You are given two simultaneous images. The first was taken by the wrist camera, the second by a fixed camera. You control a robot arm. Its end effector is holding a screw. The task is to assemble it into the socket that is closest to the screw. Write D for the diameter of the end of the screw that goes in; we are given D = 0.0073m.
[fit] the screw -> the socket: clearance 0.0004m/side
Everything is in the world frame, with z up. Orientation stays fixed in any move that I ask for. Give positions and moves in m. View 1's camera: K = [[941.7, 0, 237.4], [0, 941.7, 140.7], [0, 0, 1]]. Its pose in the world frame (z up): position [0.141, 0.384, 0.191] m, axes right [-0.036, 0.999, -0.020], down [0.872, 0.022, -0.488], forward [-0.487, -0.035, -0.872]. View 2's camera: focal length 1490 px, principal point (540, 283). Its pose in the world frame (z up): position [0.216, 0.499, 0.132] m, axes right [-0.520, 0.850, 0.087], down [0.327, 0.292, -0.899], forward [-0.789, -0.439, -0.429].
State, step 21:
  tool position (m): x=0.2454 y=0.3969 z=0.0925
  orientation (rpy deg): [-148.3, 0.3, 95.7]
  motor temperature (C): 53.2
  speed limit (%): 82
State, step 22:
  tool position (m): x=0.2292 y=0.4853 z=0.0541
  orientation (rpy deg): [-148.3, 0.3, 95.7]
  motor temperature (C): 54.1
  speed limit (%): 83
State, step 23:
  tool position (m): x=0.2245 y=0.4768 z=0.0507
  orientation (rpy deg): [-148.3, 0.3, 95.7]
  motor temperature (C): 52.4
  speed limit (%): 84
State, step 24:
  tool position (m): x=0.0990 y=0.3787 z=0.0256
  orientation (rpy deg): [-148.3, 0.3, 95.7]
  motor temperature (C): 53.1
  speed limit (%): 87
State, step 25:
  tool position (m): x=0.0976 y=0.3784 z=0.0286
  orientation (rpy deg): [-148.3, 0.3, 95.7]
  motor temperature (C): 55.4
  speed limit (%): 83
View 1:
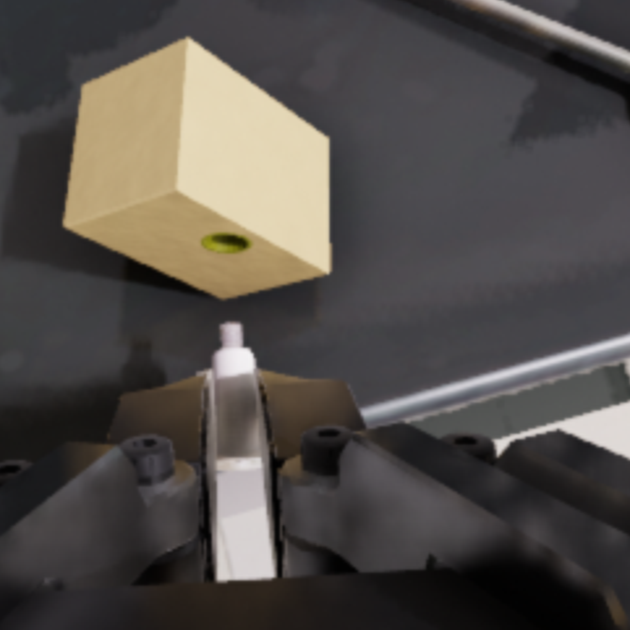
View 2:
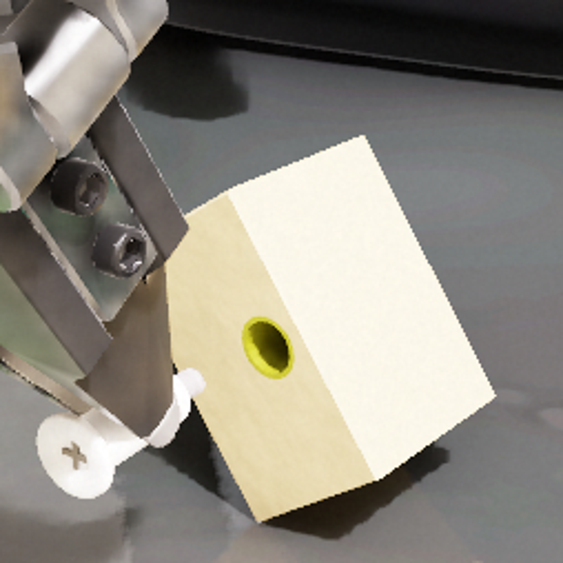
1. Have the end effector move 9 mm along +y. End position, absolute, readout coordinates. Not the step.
x=0.0976 y=0.3874 z=0.0286
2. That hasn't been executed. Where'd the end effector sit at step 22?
x=0.2292 y=0.4853 z=0.0541
